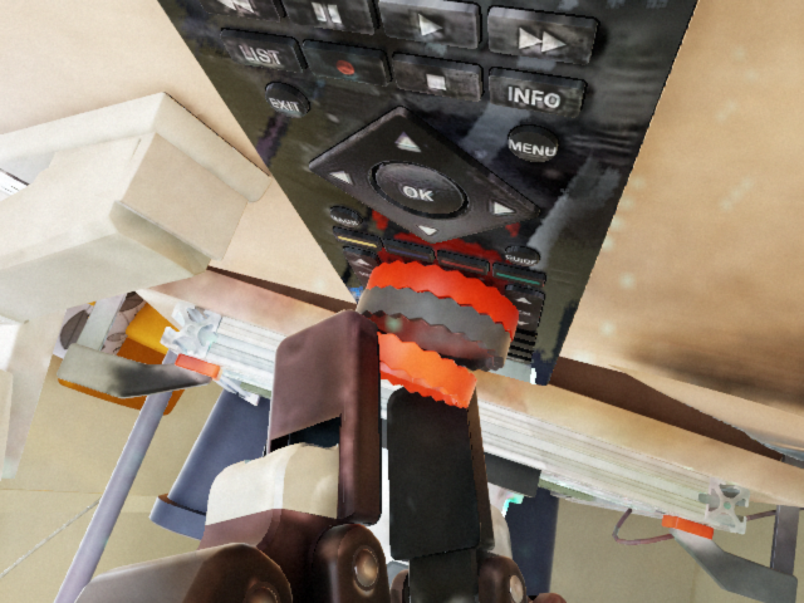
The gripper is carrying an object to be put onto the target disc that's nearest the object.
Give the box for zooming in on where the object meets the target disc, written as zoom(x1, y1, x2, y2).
zoom(260, 130, 590, 460)
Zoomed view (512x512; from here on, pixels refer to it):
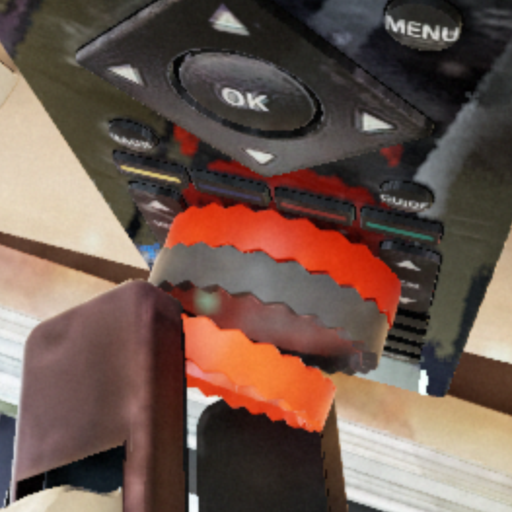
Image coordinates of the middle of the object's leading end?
(223, 342)
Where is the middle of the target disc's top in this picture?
(258, 334)
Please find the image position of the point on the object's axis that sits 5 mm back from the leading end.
(209, 376)
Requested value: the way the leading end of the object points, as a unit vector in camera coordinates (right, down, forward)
[0.37, -0.91, 0.21]
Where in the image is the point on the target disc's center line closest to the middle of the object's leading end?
(253, 350)
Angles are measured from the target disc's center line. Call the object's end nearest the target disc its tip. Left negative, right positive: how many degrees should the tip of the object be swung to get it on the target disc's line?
-4°
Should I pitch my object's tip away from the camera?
Yes.
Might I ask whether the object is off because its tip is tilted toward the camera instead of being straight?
Yes
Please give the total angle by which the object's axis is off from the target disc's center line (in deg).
6
